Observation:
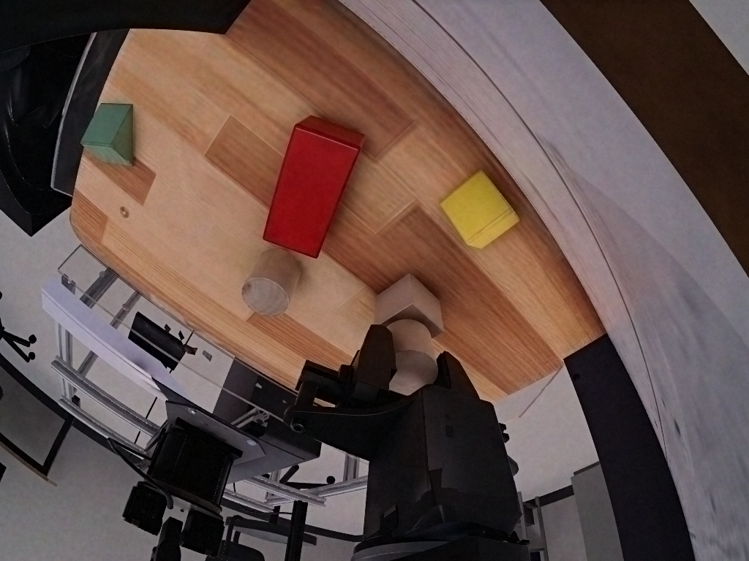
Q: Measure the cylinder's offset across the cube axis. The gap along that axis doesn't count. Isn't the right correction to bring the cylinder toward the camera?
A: Yes
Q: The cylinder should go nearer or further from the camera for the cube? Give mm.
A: Nearer, 1.7 mm.
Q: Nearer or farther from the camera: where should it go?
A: nearer
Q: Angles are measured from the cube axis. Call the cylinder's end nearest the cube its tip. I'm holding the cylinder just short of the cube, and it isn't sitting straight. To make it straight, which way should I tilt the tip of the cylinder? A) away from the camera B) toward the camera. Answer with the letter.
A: B
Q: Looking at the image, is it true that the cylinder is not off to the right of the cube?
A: Yes
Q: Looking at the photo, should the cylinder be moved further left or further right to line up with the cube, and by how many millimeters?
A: Further right, 2.1 mm
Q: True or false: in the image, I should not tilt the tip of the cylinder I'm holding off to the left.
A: True
